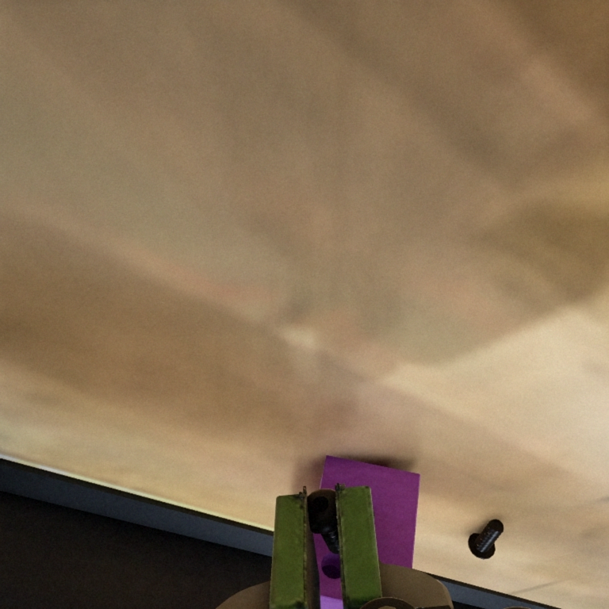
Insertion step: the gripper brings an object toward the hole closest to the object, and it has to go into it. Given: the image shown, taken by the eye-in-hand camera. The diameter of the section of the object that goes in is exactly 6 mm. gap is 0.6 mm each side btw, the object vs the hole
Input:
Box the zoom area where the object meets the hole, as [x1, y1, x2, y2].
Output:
[260, 439, 430, 609]
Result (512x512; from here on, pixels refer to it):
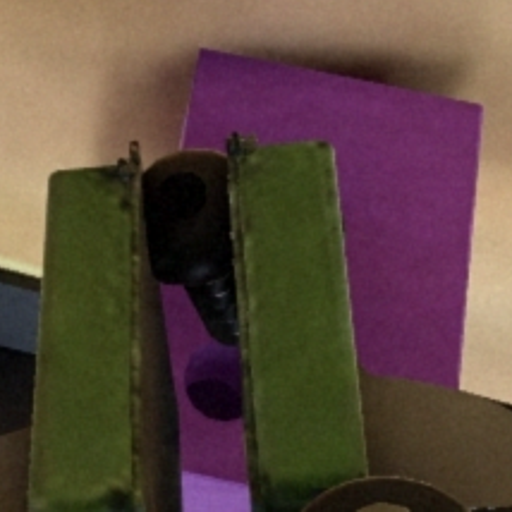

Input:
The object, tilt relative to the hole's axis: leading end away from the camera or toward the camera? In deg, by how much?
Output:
Toward, 1°

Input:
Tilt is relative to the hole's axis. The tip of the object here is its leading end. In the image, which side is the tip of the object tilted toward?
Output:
Right

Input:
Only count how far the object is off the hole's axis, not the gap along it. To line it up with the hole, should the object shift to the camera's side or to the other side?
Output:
the other side

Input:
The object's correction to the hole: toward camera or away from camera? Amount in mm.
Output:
Away from camera, 2.9 mm.
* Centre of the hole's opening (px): (222, 380)
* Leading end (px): (241, 316)
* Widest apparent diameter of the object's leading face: 75 px
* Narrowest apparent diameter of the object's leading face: 67 px
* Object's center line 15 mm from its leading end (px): (195, 225)
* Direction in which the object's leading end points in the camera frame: [0.26, 0.69, 0.67]

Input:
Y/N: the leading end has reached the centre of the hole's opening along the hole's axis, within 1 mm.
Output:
No
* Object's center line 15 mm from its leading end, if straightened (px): (262, 250)
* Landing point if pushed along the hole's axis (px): (210, 410)
